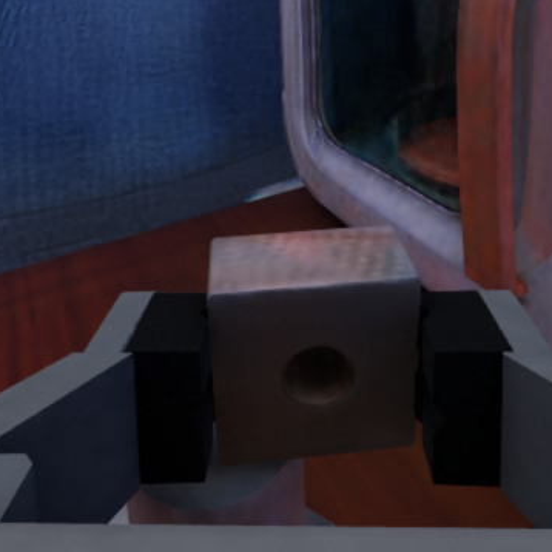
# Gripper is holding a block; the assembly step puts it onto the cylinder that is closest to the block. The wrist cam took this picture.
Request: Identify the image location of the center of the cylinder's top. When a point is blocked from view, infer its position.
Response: x=212, y=418

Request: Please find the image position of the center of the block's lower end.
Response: x=312, y=416

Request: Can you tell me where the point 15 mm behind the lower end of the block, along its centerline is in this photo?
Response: x=310, y=336

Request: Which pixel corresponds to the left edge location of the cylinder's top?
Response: x=119, y=427

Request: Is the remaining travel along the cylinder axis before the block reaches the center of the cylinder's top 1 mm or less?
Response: yes

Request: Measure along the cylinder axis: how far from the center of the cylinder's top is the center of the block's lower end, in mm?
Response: 0.7 mm

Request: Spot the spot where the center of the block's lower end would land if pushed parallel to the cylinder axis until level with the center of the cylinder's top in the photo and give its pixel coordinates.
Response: x=312, y=420

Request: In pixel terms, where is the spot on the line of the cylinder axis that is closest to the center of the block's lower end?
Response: x=212, y=414

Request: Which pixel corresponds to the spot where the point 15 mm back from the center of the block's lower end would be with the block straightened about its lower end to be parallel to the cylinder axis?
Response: x=310, y=336

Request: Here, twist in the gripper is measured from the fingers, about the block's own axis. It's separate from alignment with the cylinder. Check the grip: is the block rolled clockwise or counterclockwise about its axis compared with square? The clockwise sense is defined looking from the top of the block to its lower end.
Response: counterclockwise

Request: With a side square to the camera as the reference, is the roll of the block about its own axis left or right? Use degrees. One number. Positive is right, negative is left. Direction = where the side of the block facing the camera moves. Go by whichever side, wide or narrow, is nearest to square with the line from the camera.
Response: 7

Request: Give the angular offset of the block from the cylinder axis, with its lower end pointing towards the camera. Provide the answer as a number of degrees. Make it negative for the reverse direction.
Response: 0

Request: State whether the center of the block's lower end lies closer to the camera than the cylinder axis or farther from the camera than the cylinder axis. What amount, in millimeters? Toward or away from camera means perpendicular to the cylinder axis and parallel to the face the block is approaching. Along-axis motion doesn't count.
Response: 2.2 mm closer

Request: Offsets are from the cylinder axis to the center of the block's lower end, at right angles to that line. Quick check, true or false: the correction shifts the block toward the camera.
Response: False
